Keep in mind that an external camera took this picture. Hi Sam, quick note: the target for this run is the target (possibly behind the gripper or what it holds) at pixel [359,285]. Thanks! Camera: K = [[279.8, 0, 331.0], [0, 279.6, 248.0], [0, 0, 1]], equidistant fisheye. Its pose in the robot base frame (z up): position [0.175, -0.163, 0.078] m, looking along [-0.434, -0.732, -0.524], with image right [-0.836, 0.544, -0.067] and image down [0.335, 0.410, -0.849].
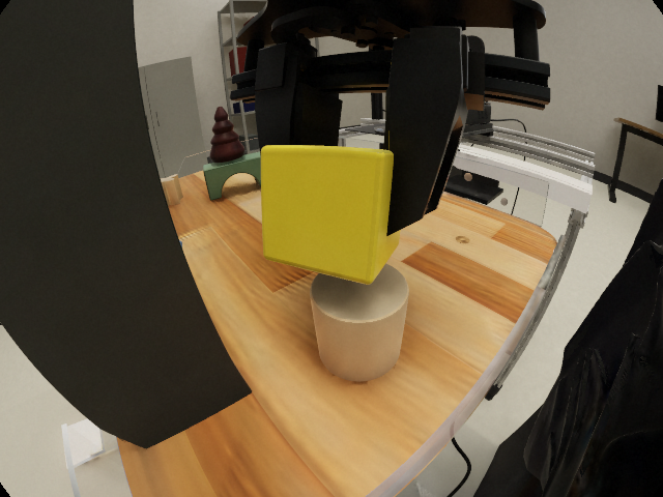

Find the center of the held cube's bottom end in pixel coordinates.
(336, 252)
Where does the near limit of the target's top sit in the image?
(362, 321)
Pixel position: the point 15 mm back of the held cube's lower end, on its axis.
(339, 199)
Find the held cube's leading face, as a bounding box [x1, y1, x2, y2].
[261, 230, 399, 288]
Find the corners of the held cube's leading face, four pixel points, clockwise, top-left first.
(261, 260), (315, 230), (399, 246), (370, 288)
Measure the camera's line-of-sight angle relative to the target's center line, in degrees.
51
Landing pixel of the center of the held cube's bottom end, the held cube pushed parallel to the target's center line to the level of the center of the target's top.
(338, 279)
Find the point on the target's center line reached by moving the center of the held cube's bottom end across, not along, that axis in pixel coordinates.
(358, 257)
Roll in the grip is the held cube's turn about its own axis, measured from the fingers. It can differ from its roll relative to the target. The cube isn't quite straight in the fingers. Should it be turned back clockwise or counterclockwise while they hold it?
It should be turned back clockwise, 5 degrees.
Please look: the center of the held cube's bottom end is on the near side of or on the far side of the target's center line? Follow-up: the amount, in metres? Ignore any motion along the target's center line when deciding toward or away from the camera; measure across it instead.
0.003 m to the far side
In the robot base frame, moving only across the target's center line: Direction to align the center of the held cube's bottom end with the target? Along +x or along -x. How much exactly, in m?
0.003 m -x
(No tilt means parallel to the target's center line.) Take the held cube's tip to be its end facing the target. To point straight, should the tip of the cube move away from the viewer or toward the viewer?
away
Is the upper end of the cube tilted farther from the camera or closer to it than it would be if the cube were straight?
farther
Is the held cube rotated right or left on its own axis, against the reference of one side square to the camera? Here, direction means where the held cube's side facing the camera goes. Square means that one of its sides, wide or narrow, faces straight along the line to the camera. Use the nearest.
left
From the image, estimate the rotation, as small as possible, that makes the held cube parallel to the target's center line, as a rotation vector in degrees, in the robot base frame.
[-5, 11, 0]
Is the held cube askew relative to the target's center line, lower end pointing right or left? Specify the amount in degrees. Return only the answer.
6° left
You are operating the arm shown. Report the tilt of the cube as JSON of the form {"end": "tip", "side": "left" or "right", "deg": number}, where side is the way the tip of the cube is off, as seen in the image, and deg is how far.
{"end": "tip", "side": "left", "deg": 6}
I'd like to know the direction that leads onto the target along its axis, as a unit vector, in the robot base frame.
[0.00, 0.00, -1.00]
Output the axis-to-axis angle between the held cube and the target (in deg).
12
